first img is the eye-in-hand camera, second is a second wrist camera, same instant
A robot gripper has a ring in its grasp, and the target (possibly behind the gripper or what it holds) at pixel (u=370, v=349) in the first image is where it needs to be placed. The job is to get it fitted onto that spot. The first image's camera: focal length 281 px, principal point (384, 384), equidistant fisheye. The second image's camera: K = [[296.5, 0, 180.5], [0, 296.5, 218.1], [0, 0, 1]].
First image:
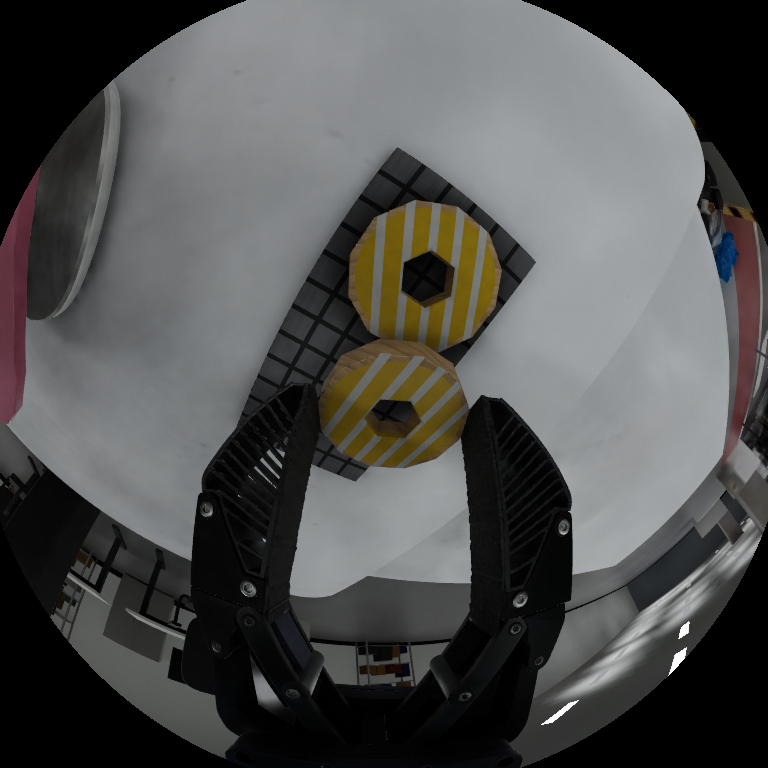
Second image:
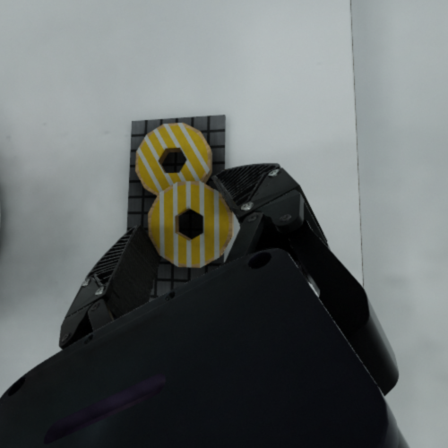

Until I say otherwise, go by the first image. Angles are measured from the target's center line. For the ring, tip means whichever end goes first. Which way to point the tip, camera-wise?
Away from the camera.

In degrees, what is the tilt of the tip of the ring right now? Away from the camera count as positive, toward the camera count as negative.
-4°

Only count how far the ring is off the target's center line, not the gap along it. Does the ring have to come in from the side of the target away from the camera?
Yes

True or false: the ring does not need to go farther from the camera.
True

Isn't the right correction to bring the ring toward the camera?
Yes

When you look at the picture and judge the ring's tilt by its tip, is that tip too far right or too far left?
The tip is too far right.

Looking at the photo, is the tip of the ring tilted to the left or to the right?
To the right.

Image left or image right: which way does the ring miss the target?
Image right
